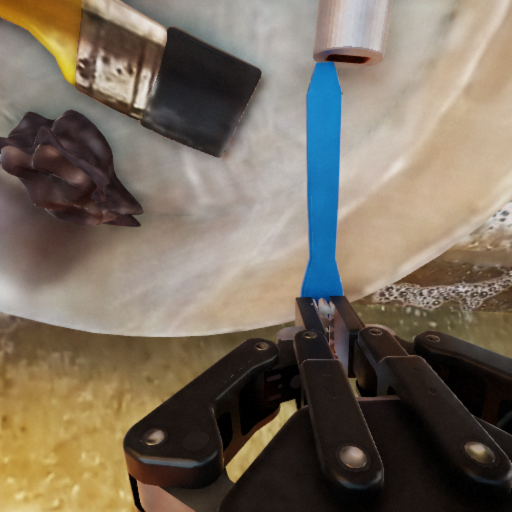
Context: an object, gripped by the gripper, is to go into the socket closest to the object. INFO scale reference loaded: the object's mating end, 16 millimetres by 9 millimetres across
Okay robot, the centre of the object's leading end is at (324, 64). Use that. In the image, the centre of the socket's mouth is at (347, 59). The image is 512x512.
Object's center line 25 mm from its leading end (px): (323, 123)
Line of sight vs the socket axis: 76°
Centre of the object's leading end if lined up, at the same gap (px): (346, 64)
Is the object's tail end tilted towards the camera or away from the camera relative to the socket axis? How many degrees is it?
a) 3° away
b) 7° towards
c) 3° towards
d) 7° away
c
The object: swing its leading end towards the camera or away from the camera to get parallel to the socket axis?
Towards
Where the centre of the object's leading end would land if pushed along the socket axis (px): (324, 58)
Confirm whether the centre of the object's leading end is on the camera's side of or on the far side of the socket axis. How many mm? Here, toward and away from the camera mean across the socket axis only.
0.4 mm to the far side
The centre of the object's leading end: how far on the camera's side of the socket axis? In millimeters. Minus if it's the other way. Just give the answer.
-0.4
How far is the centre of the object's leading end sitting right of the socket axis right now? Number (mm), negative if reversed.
-9.8
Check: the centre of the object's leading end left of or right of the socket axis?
Left
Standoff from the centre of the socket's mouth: 2.1 mm
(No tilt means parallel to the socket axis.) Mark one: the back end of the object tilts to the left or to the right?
right
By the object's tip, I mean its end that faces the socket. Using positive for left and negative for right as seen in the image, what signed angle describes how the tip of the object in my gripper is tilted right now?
7°
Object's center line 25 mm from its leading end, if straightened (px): (317, 123)
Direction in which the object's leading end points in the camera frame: [-0.03, -0.98, -0.21]
